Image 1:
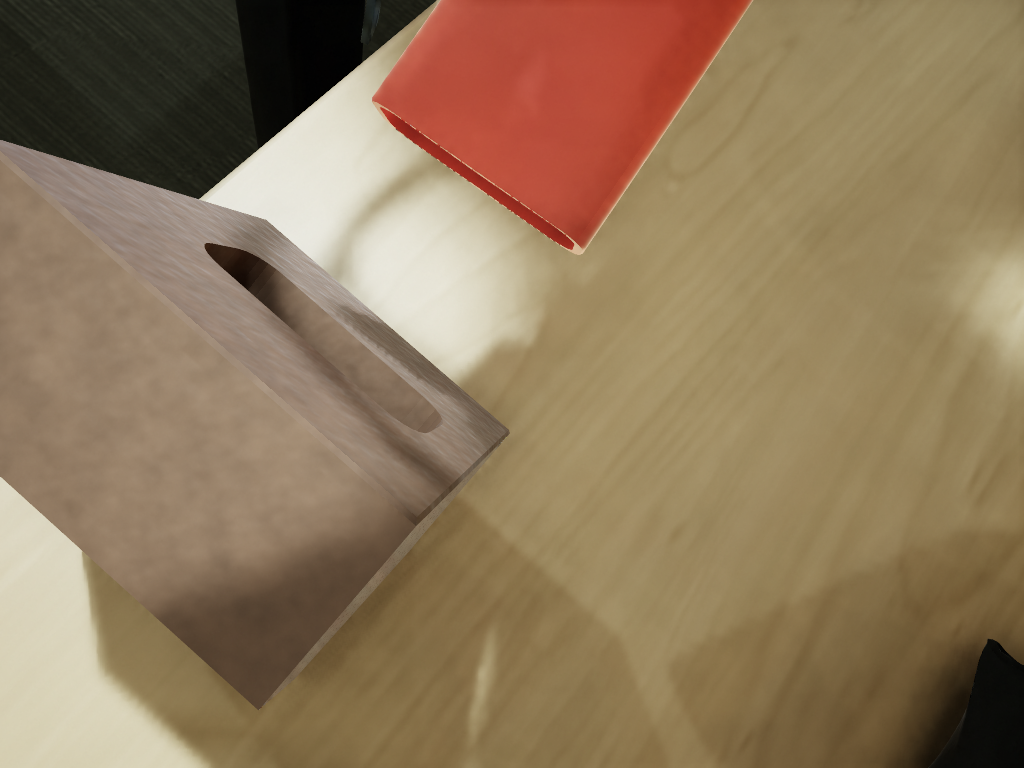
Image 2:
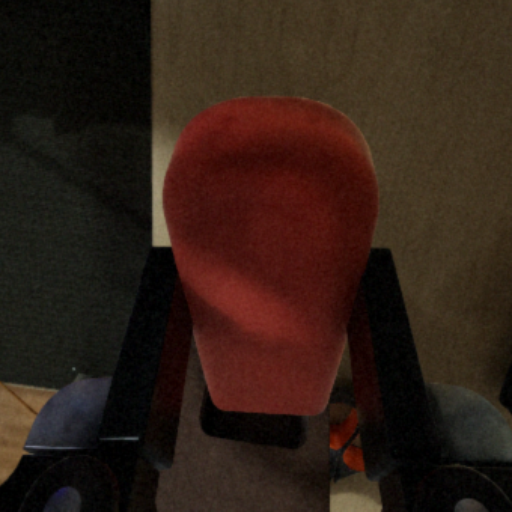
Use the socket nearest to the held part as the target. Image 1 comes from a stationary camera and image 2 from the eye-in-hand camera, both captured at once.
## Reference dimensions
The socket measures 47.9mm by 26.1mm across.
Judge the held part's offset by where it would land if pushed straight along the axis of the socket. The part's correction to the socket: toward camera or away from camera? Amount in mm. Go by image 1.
Toward camera, 2.0 mm.
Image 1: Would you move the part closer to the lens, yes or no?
Yes
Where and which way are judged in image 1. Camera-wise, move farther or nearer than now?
Nearer
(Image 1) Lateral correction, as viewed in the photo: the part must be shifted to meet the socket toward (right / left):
Left
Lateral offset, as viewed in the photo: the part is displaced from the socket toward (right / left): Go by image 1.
Right
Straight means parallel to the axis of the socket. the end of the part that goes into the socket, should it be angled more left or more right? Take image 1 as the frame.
left
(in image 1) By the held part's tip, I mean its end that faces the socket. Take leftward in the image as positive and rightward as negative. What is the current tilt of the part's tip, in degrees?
-4°
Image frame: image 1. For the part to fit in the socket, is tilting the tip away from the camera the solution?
Yes
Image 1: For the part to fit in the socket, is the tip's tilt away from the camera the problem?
No
